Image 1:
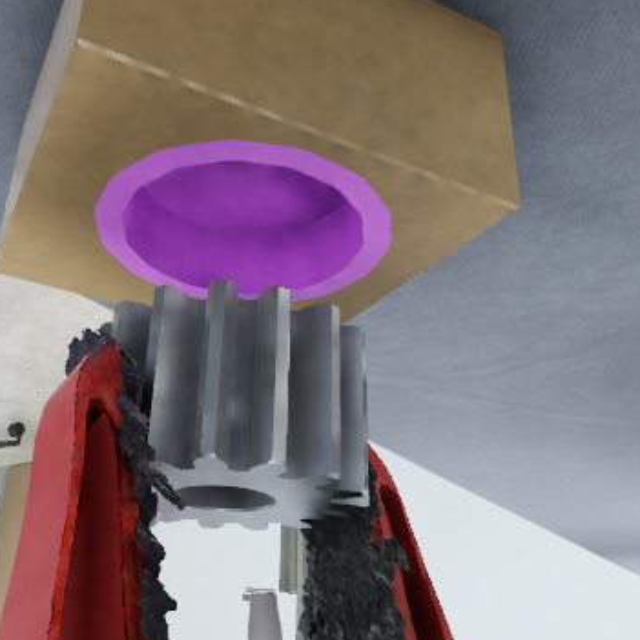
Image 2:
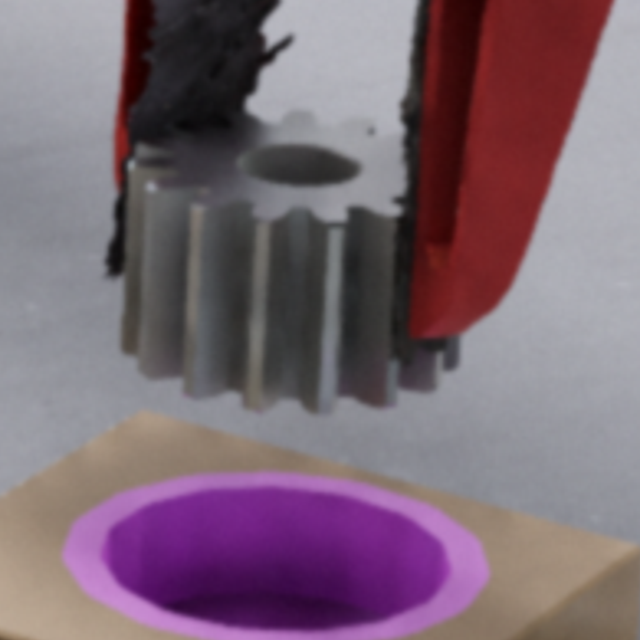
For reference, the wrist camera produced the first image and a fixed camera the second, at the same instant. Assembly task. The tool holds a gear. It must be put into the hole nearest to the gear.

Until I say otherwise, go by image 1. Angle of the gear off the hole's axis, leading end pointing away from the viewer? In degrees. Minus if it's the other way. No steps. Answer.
1

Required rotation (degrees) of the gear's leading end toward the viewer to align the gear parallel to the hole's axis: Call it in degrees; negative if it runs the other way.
1

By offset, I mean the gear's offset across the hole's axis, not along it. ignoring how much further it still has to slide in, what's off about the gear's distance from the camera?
it's too close

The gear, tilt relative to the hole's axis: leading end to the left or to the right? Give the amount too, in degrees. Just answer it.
0 degrees

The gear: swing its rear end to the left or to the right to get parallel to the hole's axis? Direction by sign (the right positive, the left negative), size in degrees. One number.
0

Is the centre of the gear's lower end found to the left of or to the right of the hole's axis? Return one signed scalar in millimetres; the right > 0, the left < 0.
-0.3

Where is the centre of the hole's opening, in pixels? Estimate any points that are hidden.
(242, 237)

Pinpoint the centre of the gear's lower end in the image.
(233, 345)

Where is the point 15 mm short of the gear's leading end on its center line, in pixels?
(227, 434)

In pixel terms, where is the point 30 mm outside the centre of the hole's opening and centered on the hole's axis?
(231, 391)

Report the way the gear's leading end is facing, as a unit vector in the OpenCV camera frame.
[0.06, -0.90, 0.43]

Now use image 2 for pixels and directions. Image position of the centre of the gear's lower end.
(289, 353)

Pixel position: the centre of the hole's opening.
(276, 557)

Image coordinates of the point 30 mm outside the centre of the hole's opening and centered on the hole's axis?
(287, 336)

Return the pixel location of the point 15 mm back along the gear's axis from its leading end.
(295, 240)

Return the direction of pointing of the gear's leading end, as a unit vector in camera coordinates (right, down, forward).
[-0.04, 0.91, 0.41]

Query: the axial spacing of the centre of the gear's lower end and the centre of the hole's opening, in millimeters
24.9

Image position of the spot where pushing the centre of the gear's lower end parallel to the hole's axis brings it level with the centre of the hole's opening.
(280, 534)

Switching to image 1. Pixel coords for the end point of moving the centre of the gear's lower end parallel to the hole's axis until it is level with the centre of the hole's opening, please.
(241, 215)
